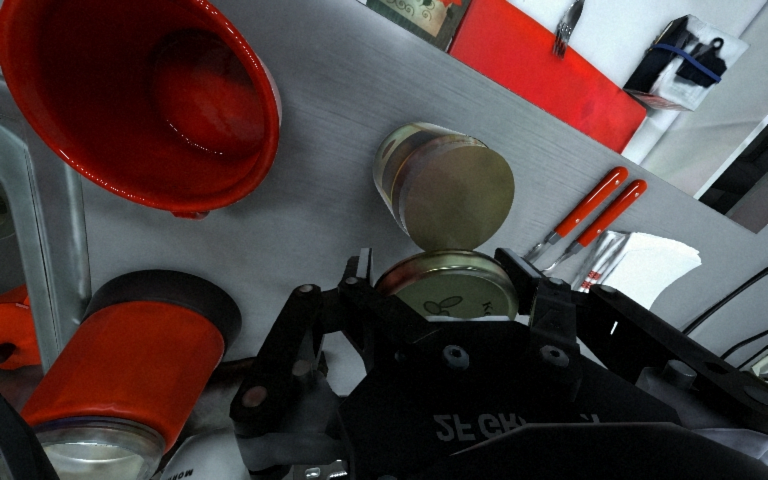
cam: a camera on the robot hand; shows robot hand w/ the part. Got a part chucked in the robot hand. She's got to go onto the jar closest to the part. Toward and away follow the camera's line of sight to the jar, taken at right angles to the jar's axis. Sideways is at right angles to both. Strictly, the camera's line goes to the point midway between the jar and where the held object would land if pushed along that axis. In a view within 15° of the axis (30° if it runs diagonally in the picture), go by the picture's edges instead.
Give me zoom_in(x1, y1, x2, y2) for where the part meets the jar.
zoom_in(240, 130, 550, 440)
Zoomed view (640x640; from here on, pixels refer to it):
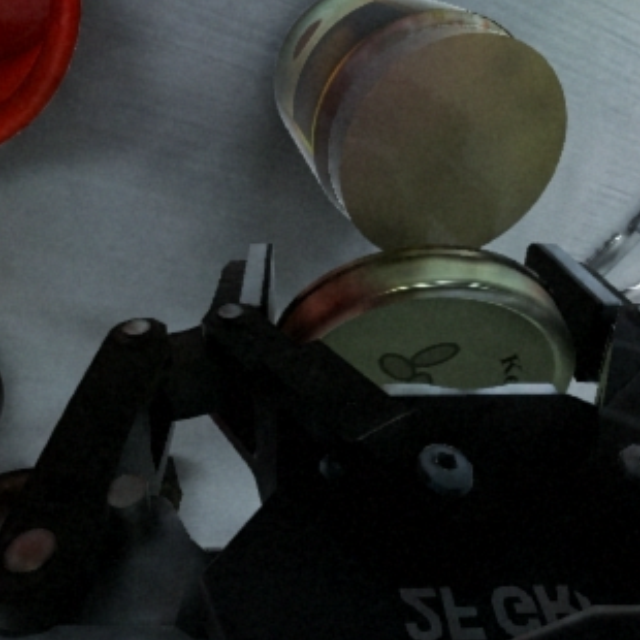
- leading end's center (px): (413, 355)
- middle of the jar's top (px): (455, 158)
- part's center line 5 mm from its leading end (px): (416, 370)
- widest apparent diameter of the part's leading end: 296 px
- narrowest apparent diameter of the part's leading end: 189 px
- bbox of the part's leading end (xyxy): [268, 243, 563, 436]
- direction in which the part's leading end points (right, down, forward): [-0.02, -0.61, 0.79]
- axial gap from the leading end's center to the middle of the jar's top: 31 mm
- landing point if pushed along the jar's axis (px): (373, 285)
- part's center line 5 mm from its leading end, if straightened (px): (420, 368)

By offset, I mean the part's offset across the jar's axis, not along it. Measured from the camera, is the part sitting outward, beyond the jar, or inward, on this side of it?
Outward

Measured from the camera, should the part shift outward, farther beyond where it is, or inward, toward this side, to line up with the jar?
Inward

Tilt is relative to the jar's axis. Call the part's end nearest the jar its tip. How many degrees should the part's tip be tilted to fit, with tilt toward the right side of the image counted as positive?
-14°

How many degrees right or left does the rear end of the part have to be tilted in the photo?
14° right.

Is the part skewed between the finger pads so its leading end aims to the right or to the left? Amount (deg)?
0 degrees
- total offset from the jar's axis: 45 mm
